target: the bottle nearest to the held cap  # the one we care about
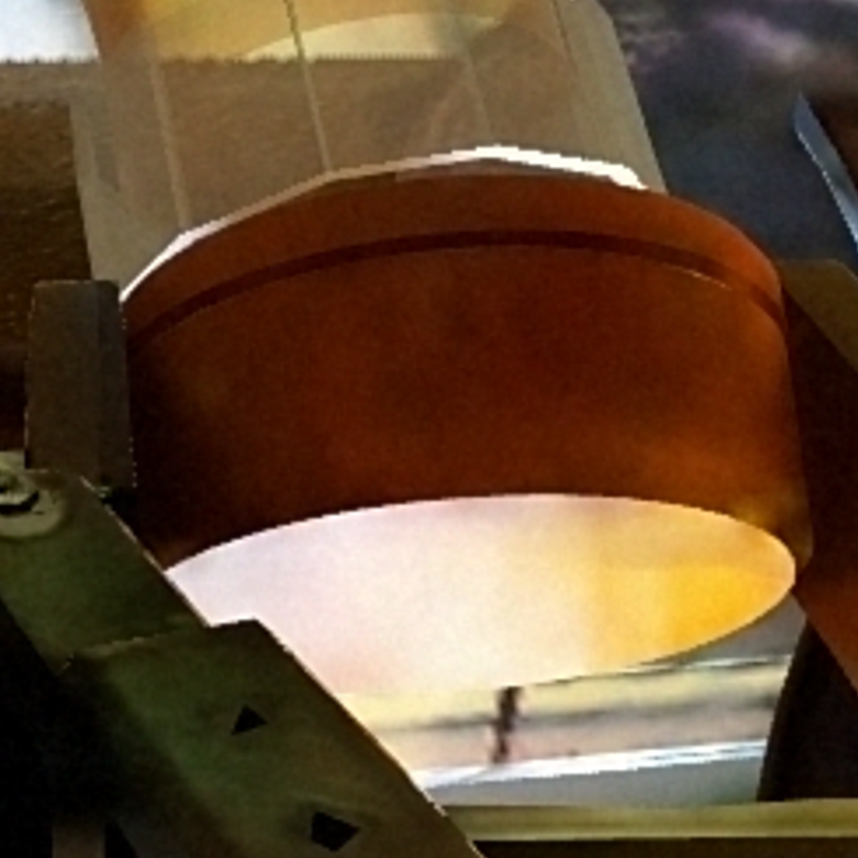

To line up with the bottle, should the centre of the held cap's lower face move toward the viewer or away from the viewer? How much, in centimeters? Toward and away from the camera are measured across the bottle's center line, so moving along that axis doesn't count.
0.04 cm away
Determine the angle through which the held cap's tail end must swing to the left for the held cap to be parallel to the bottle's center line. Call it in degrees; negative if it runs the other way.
-7
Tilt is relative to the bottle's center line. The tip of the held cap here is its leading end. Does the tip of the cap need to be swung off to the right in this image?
No.
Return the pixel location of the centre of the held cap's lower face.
(429, 332)
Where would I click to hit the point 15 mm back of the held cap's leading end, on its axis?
(447, 503)
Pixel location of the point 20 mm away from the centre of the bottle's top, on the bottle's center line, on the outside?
(437, 525)
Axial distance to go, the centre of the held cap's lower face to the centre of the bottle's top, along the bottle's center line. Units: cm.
0.38 cm
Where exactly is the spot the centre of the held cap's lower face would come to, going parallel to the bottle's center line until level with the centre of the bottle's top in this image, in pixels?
(419, 292)
